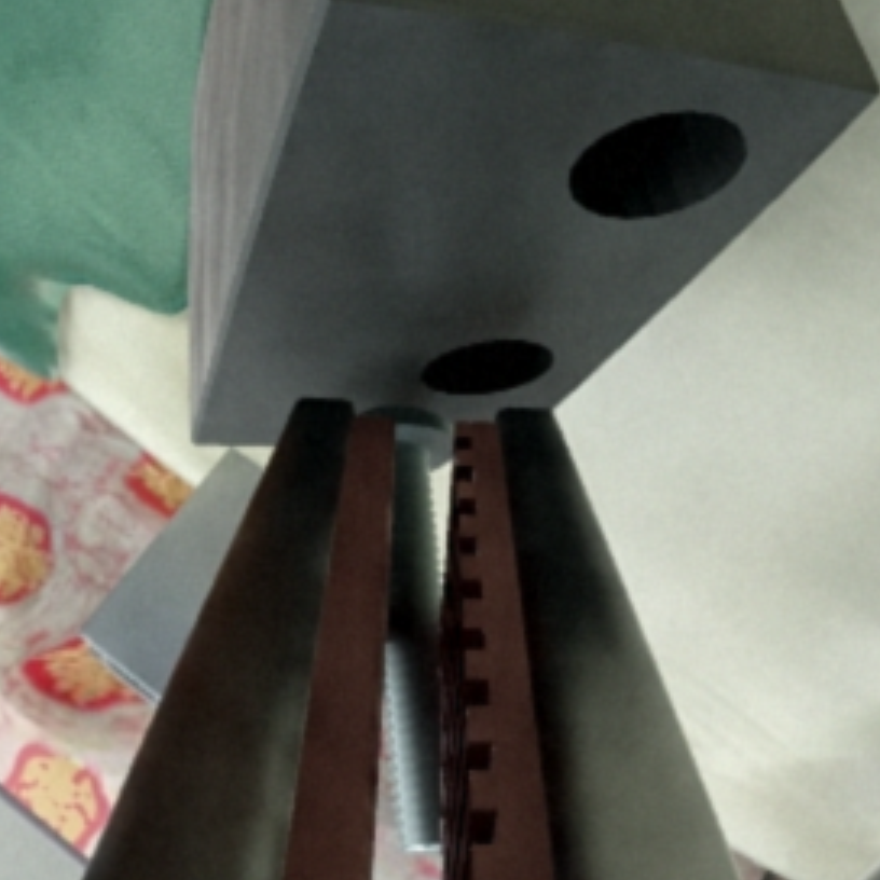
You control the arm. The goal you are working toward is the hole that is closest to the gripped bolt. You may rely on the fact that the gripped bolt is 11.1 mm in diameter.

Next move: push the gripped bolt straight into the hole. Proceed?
Not yet. Tilt the gripped bolt's rear end 7 degrees to the far side, pivoting on its leading end. Shift the gripped bolt 9.2 mm right and 1.7 mm to the near side. Then guide it straight in.
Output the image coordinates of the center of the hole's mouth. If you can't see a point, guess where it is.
(488, 369)
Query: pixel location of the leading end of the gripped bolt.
(391, 420)
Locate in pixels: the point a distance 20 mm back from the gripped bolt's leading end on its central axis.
(413, 636)
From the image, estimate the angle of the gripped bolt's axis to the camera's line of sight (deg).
62
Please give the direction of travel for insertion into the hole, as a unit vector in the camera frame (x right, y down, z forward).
[-0.11, -0.87, 0.48]
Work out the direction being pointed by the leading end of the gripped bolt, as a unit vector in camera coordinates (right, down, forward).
[-0.11, -0.80, 0.59]
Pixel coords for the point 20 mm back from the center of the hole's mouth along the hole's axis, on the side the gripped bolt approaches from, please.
(520, 589)
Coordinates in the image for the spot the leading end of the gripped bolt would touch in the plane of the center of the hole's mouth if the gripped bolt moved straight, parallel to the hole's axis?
(388, 389)
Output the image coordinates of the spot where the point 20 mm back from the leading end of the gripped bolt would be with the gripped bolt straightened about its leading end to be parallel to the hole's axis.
(415, 642)
